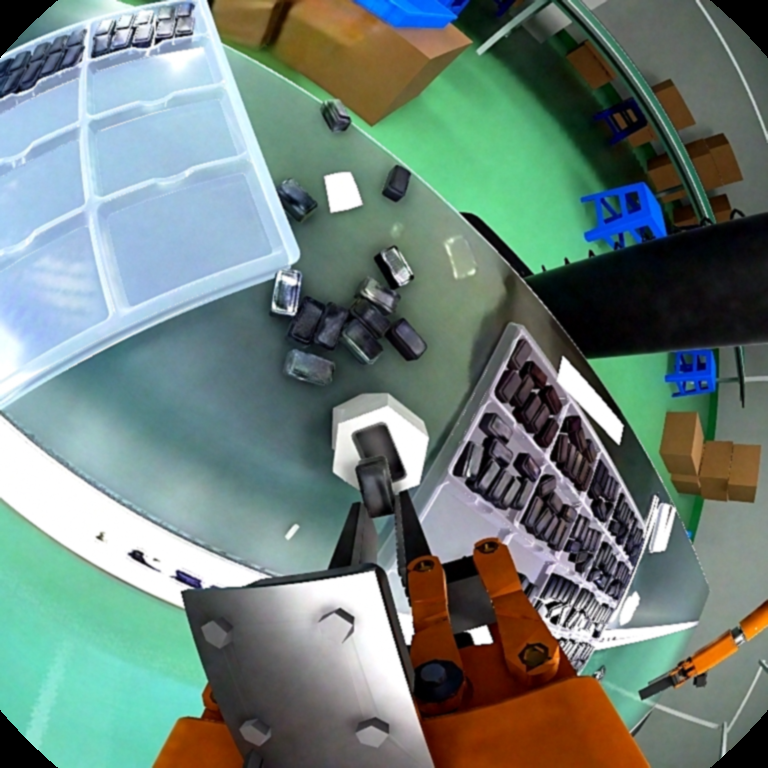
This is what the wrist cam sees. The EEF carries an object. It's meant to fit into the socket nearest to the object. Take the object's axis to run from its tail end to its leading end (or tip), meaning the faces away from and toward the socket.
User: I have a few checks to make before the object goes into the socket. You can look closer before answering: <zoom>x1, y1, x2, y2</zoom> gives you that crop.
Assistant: <zoom>260, 390, 470, 600</zoom>
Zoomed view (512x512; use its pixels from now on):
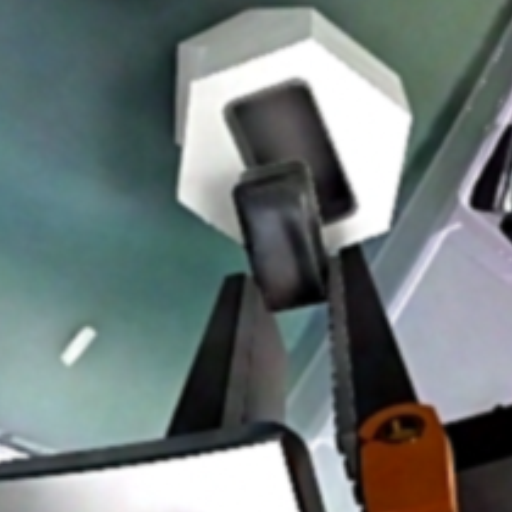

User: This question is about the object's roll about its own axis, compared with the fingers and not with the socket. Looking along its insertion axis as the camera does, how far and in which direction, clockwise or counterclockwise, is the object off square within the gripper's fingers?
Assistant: It's 2° clockwise off square in the fingers.

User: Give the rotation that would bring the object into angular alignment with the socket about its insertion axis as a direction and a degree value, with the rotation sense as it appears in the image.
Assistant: anticlockwise 8 deg

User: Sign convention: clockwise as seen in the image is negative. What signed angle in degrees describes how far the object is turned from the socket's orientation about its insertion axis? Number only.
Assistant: -8

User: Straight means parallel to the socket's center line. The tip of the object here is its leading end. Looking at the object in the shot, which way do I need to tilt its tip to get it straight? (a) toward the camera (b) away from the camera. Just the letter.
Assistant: a

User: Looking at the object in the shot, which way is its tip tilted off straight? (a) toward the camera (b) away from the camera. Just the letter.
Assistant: b

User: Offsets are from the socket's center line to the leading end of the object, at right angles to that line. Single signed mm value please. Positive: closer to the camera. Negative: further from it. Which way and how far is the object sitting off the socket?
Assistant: -13.4

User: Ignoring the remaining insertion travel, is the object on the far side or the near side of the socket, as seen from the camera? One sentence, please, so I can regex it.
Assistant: It is on the far side.
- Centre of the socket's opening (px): [291, 160]
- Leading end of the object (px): [286, 227]
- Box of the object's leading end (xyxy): [235, 156, 335, 294]
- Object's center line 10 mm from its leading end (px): [283, 242]
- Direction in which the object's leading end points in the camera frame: [0.02, -0.02, 1.00]
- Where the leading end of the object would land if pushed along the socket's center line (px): [286, 220]
